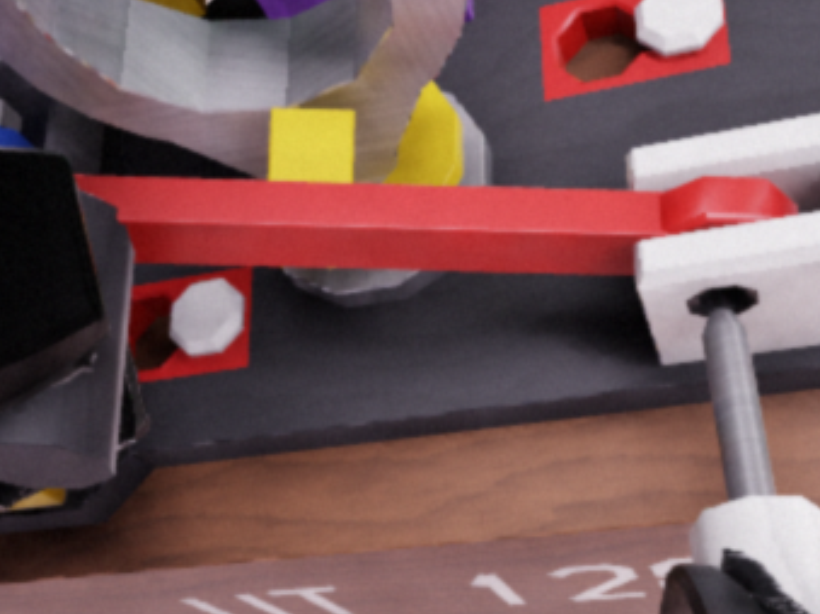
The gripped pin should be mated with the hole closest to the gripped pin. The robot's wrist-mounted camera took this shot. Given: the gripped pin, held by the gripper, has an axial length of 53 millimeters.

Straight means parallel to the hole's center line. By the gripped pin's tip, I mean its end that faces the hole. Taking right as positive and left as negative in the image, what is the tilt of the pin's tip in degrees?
-3°

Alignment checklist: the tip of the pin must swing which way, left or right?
right

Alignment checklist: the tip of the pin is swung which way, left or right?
left

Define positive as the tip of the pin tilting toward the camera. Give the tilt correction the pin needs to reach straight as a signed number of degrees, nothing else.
6

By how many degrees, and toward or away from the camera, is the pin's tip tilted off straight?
6 degrees, away from the camera.

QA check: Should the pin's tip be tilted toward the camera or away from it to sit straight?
The tip should be tilted 6° toward the camera.
